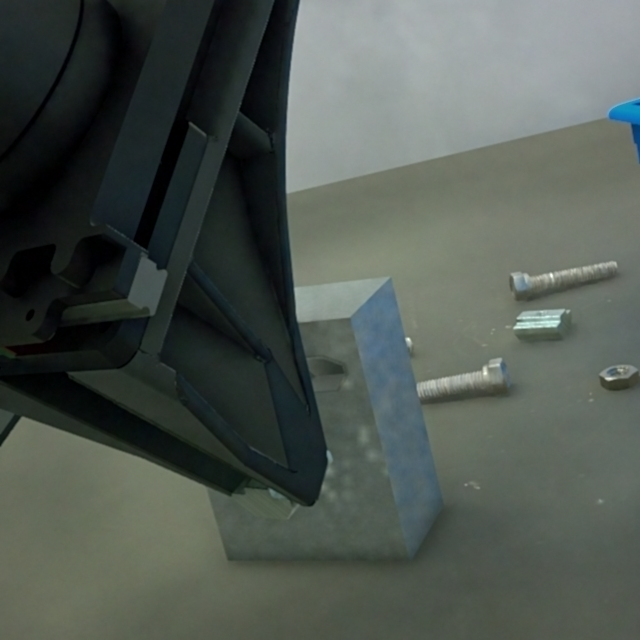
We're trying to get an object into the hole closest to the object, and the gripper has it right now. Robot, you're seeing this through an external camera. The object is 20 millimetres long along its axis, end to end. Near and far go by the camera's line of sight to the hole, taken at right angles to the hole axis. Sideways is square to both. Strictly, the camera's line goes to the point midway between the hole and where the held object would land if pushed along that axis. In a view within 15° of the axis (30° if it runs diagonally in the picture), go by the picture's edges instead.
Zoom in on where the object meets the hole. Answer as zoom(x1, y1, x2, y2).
zoom(200, 300, 490, 590)
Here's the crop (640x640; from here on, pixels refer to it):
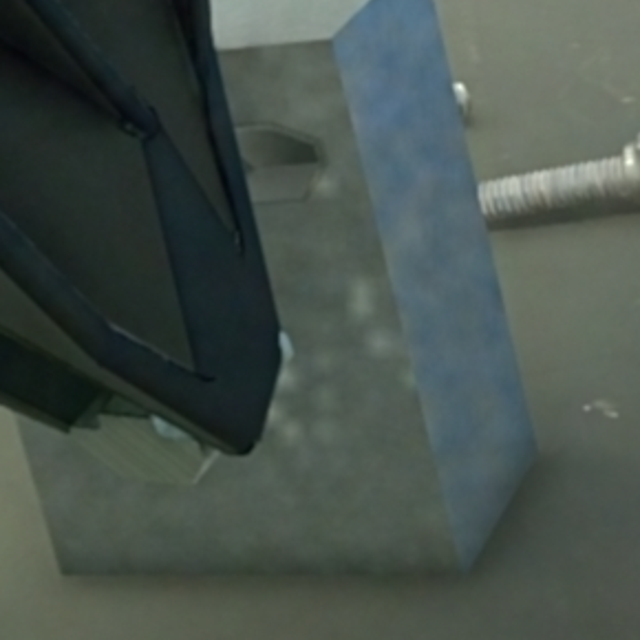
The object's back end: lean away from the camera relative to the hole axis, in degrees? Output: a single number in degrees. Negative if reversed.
16
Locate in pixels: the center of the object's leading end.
(229, 342)
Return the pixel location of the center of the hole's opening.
(251, 164)
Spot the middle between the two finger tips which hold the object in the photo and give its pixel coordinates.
(198, 312)
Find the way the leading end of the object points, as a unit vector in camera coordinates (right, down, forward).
[0.51, -0.53, 0.68]
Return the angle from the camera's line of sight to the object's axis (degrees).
52°
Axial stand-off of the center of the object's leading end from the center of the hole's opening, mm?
36 mm
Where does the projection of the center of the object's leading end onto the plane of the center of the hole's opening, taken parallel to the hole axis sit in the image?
(339, 214)
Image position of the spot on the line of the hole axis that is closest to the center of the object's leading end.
(133, 286)
